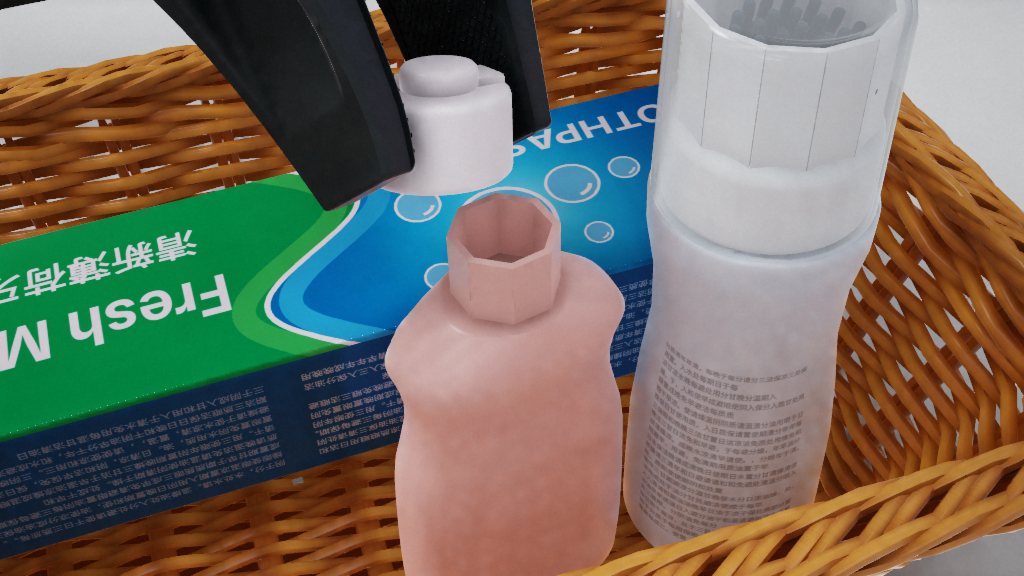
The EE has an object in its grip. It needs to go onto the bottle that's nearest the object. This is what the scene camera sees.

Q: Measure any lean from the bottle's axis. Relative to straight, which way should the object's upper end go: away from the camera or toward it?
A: Its upper end should go toward the camera.

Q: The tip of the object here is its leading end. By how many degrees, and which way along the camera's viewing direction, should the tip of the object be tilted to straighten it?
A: 20° away from the camera

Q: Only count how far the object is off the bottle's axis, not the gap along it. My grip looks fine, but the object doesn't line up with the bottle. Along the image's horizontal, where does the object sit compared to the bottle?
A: To the left of it.

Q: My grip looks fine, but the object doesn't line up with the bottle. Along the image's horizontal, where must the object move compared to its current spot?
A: To the right of it.
